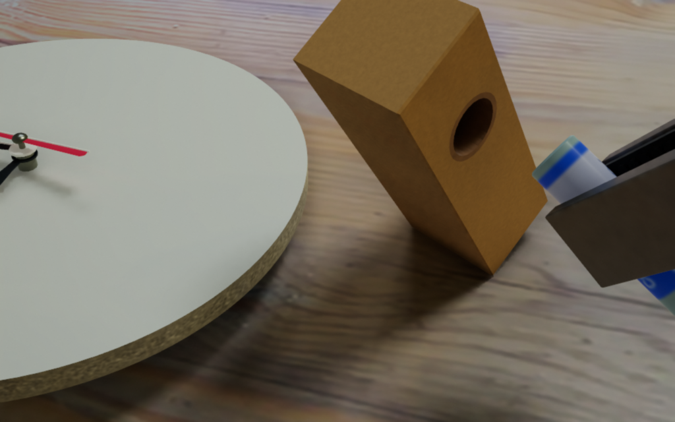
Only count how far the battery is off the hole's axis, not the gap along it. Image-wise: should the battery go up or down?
Down

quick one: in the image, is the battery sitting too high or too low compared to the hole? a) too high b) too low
a

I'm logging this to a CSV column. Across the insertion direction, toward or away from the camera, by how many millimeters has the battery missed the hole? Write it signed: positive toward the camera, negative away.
2.5

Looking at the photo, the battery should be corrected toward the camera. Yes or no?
No

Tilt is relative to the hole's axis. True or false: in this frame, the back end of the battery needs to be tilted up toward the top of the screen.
True

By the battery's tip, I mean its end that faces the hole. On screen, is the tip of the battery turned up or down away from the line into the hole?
up

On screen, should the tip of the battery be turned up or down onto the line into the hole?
down

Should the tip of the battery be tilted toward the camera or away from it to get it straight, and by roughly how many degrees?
Away from the camera, 21°

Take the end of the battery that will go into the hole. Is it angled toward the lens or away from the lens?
Toward the lens

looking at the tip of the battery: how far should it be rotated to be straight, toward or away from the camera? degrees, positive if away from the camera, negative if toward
+21°
